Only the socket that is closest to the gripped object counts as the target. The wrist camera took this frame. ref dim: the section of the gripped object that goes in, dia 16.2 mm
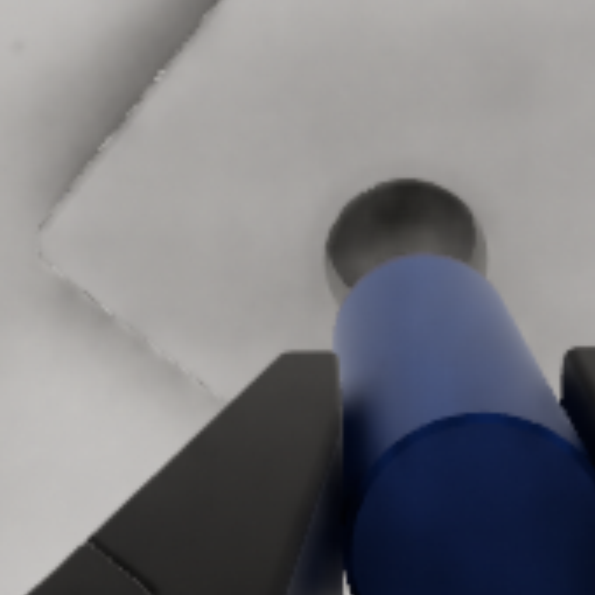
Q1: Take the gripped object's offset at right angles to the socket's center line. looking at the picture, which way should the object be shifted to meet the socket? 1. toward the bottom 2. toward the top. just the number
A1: 2
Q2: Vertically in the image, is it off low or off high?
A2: Low
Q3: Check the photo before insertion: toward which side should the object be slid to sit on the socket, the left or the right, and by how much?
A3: The left, 1 mm
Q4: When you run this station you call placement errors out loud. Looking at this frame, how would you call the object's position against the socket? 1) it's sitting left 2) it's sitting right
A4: 2
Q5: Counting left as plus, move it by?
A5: 1 mm
